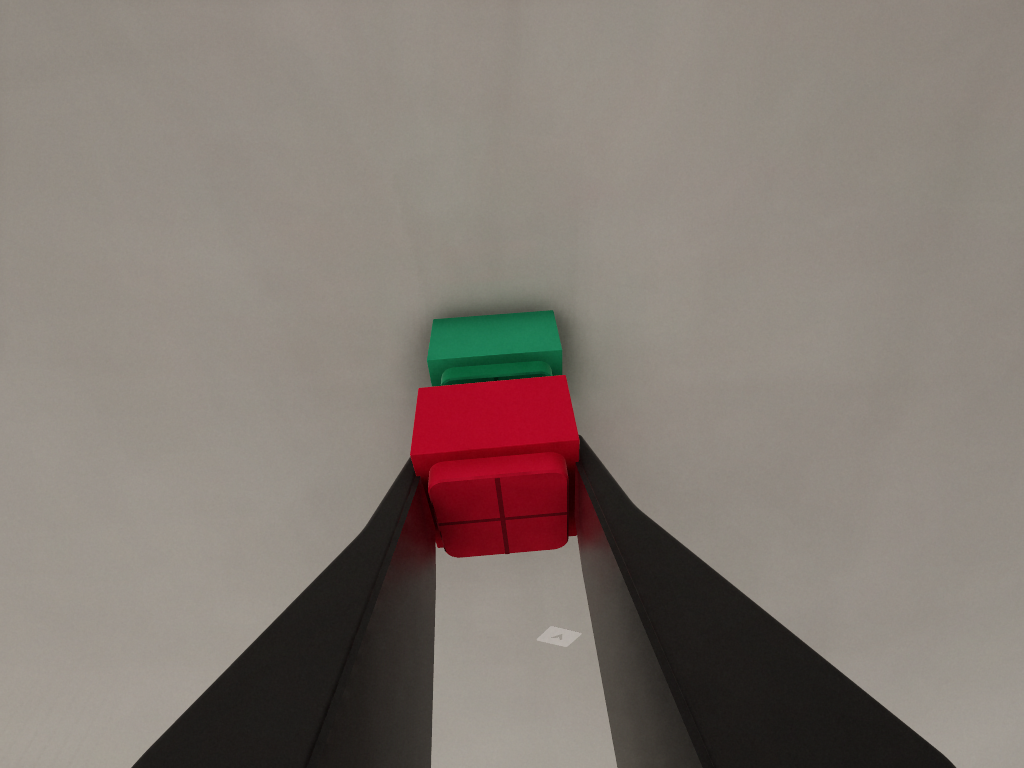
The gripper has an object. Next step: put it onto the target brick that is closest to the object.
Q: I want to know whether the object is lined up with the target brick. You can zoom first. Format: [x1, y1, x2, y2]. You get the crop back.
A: [360, 310, 600, 550]
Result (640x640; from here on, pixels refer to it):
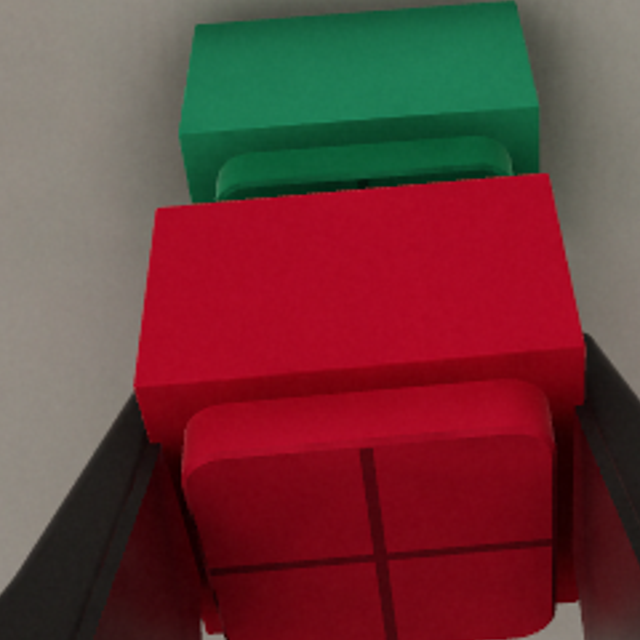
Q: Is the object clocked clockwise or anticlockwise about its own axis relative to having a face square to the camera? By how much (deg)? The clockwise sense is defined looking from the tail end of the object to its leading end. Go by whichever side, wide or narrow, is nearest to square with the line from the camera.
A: anticlockwise, 3°
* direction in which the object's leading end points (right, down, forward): [-0.06, -0.65, 0.76]
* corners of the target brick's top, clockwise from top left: [206, 186], [518, 163], [521, 386], [247, 406]
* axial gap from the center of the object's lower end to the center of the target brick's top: 5.6 mm
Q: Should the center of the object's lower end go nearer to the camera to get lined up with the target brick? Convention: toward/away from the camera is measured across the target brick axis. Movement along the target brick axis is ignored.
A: no
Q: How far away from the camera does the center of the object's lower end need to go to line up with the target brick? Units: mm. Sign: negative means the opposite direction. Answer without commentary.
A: 0.9
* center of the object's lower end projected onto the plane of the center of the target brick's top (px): [367, 285]
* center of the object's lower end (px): [368, 326]
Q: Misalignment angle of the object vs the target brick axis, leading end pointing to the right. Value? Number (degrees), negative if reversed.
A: -1
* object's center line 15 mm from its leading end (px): [375, 461]
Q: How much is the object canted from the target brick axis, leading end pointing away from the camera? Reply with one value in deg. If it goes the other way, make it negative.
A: -4
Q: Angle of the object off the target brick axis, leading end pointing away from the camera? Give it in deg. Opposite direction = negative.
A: -4
